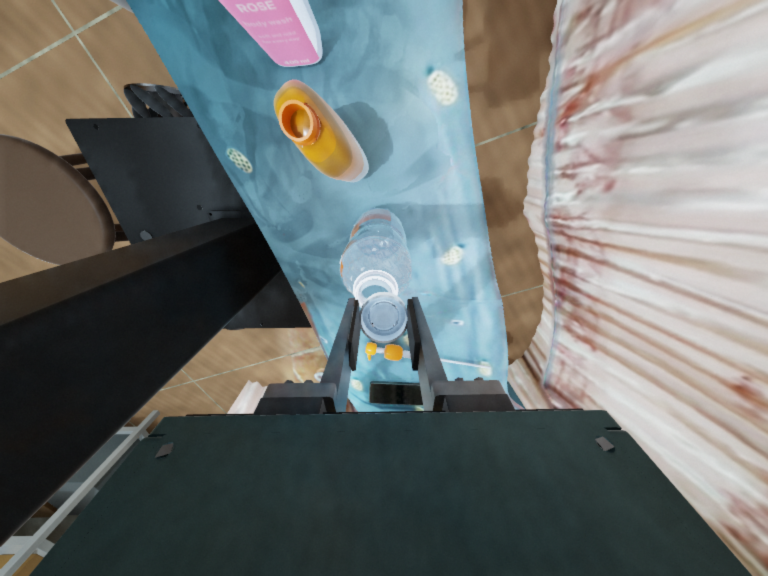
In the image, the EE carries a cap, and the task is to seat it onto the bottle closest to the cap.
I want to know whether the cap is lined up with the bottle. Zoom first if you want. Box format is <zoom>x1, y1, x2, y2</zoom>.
<zoom>330, 260, 430, 360</zoom>
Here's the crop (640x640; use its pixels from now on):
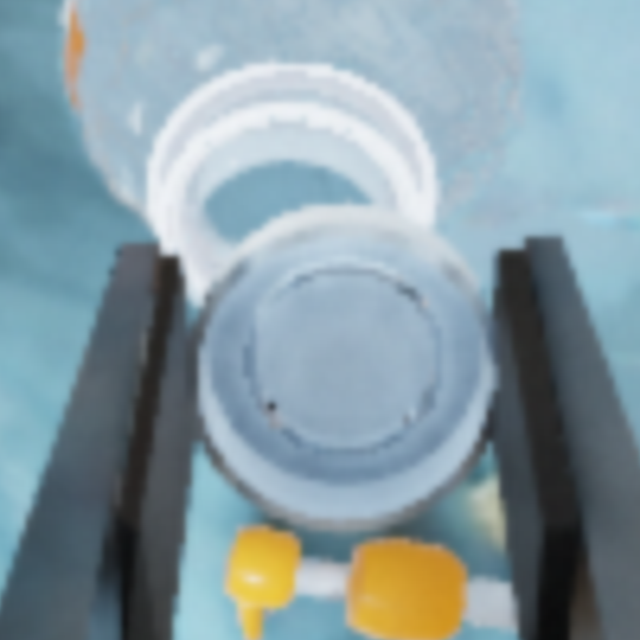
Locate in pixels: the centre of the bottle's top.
(289, 249)
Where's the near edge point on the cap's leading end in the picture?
(349, 202)
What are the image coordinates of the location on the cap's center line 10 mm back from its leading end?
(344, 374)
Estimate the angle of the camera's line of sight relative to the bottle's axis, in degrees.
30.0 degrees
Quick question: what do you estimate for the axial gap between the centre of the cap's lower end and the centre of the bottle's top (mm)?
23 mm
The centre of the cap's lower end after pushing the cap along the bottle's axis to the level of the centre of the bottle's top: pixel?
(343, 247)
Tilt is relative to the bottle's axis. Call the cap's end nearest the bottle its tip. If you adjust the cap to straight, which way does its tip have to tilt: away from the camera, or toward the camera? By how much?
Toward the camera, 17.6 degrees
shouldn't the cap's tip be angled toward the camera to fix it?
yes
